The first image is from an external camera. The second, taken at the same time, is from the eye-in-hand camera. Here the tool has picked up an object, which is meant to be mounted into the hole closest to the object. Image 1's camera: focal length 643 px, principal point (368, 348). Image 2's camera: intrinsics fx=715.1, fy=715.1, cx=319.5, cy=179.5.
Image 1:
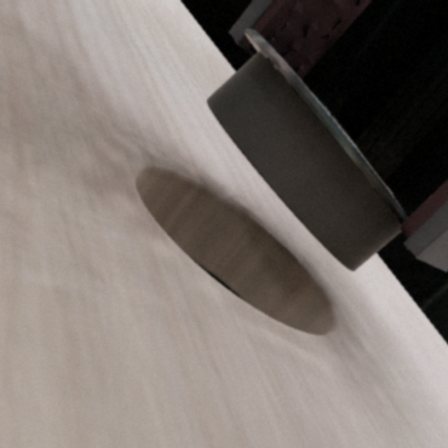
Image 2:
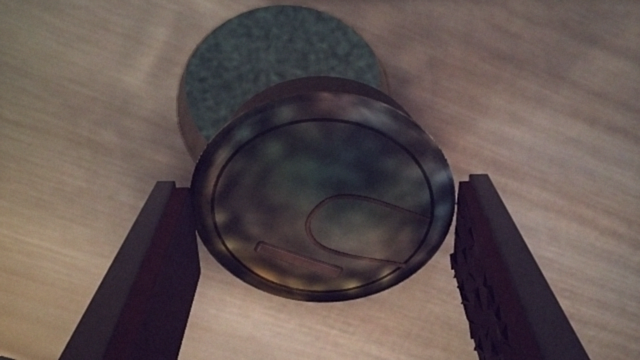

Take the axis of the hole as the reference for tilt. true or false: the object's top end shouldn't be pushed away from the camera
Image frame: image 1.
true
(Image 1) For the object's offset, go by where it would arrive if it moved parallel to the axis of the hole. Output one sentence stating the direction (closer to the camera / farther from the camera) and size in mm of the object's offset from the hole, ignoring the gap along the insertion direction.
The object is 10.4 mm farther from the camera.
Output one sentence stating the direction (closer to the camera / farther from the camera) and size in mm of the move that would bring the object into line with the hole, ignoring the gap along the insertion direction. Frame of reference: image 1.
Move it 10.4 mm closer to the camera.
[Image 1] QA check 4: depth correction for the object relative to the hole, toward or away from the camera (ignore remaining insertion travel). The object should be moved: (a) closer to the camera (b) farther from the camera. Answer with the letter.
a
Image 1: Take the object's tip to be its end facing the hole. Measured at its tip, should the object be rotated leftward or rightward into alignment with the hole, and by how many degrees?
Rightward, 9.0°
